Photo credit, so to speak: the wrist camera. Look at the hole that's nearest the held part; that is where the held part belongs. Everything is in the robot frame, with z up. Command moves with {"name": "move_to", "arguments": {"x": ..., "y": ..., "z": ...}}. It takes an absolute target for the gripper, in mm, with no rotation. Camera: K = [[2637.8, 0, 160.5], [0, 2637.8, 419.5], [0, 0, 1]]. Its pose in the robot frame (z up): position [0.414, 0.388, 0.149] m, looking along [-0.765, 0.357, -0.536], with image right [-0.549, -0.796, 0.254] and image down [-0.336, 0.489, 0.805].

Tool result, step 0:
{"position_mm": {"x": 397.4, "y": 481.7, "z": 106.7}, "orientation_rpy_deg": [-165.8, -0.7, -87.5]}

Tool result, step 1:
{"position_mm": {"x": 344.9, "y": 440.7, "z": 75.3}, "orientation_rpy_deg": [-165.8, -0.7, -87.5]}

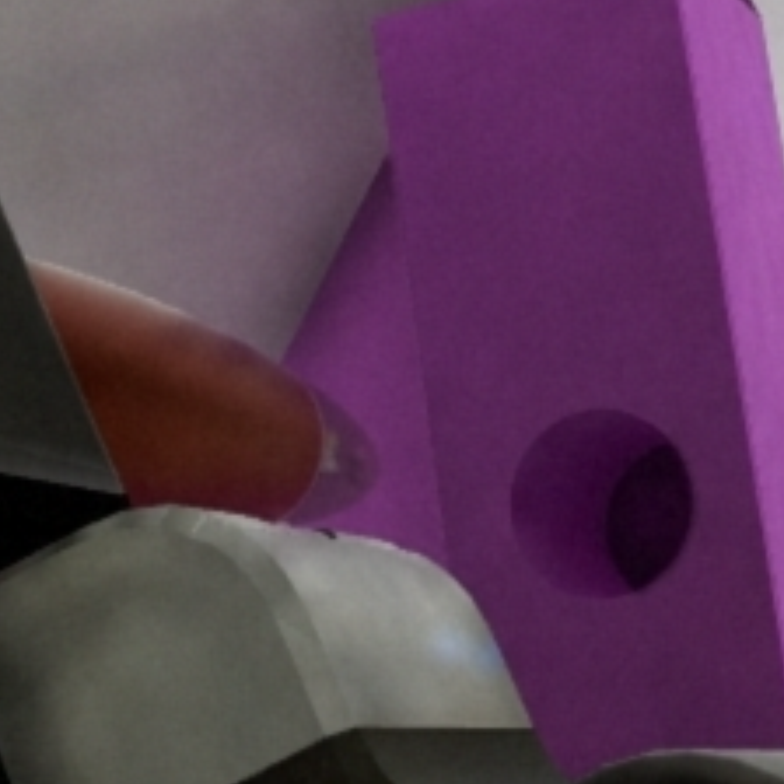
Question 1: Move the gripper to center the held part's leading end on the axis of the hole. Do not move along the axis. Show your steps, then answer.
Now at {"x": 344.9, "y": 440.7, "z": 75.3}
Move by {"x": -0.7, "y": -5.3, "z": 2.4}
x: 344.9 - 0.7 = 344.2
y: 440.7 - 5.3 = 435.4
z: 75.3 + 2.4 = 77.7
Answer: {"name": "move_to", "arguments": {"x": 344.2, "y": 435.4, "z": 77.7}}
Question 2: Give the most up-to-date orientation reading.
[-165.8, -0.7, -87.5]
